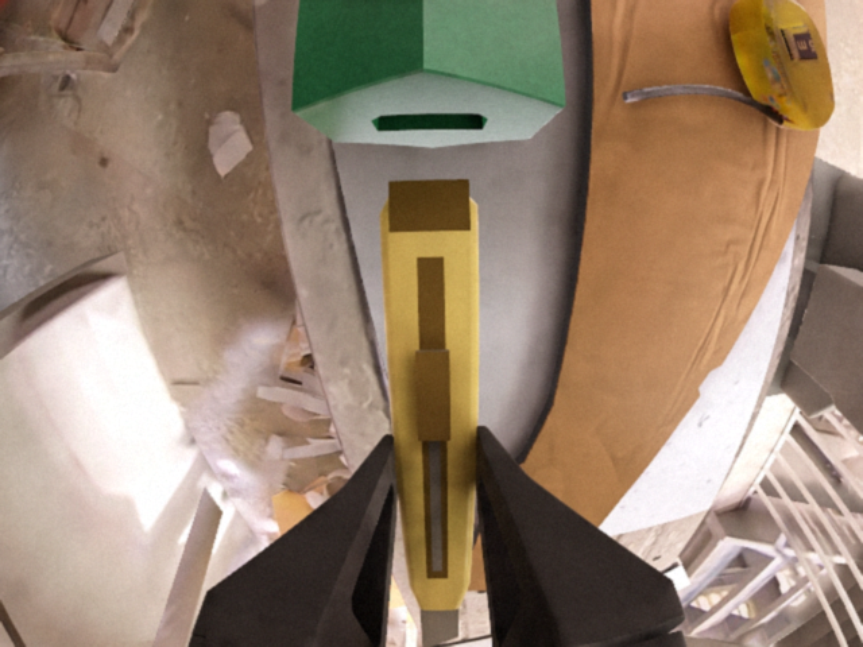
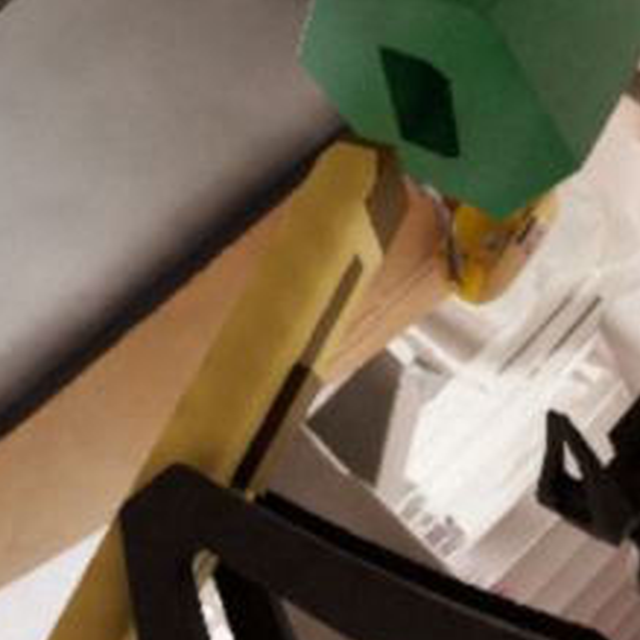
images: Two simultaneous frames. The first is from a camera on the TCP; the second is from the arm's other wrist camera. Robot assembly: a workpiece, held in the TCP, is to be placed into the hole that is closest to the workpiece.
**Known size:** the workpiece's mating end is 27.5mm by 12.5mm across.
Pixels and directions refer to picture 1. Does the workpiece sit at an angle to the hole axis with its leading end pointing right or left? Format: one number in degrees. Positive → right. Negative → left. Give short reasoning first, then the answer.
Leading end at [429, 186]
50 mm back along its center line: [432, 358]
If it were straight, that would be at [430, 351]
The difference has a component of 1.7 px right
At about 3.34 px/mm, that's 1.7 / 3.34 = 0.5 mm
Its rear end leans asin(0.5 / 50) = 1° that way, so its leading end points left
Answer: -1
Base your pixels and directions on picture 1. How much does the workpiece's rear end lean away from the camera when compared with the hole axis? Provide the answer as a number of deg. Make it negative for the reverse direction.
-11
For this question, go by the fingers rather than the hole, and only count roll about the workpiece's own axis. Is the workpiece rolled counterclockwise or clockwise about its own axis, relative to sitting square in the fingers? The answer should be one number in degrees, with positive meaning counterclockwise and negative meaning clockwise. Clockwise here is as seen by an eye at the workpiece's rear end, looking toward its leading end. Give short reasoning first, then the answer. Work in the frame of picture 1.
Across its leading end, its midline runs from [391, 187] to [467, 185]
Square in the fingers, that would run from [391, 187] to [467, 185]
So it's rolled about 0°
Answer: 0
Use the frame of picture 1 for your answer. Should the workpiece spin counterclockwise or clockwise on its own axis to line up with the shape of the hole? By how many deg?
Counterclockwise, 1 degree
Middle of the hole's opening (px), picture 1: [429, 122]
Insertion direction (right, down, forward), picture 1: [-0.01, -0.97, -0.26]
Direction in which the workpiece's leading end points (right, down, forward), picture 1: [-0.02, -1.00, -0.08]
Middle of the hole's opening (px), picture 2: [421, 107]
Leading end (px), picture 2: [378, 169]
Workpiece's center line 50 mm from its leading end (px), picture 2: [267, 373]
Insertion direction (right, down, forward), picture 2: [0.60, -0.70, 0.38]
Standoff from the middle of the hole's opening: 19.9 mm
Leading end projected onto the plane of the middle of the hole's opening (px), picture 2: [427, 108]
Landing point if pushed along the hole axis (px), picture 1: [428, 120]
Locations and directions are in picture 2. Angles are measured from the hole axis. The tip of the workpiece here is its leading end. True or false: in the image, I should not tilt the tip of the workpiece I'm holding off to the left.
True
